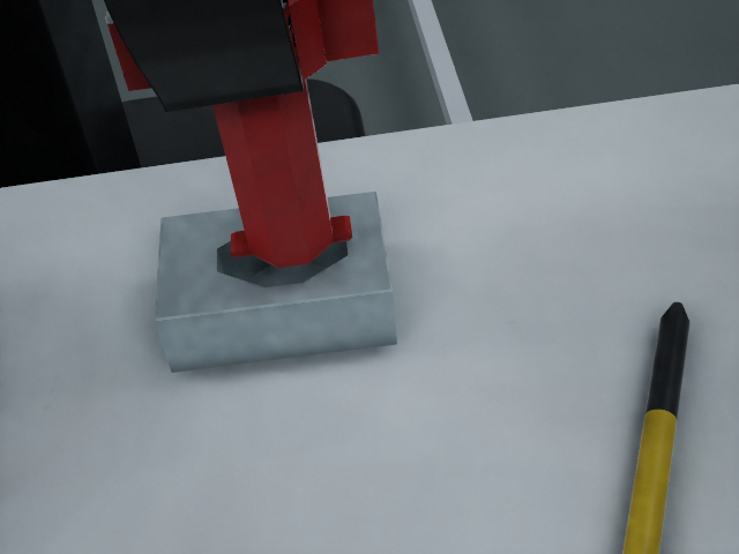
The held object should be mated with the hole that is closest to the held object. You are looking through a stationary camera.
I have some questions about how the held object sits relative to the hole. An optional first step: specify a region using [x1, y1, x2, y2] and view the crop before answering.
[180, 50, 480, 350]
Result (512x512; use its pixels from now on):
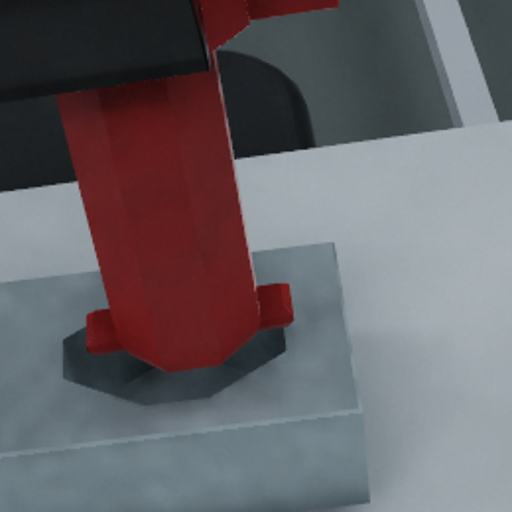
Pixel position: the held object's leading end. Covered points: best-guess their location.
(191, 329)
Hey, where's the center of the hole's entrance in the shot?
(173, 345)
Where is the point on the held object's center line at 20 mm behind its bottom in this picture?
(167, 216)
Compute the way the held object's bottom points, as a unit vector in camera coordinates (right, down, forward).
[0.11, 0.73, 0.67]
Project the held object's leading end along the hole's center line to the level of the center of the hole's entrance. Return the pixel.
(195, 351)
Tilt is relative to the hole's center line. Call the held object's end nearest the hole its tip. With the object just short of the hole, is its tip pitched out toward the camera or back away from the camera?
Out toward the camera
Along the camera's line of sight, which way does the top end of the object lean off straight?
Away from the camera
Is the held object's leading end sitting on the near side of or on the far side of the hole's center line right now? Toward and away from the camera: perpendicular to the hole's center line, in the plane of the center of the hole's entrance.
Near side
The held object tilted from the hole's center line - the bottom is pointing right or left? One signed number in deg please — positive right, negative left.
2
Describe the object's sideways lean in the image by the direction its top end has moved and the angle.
Left, 2°
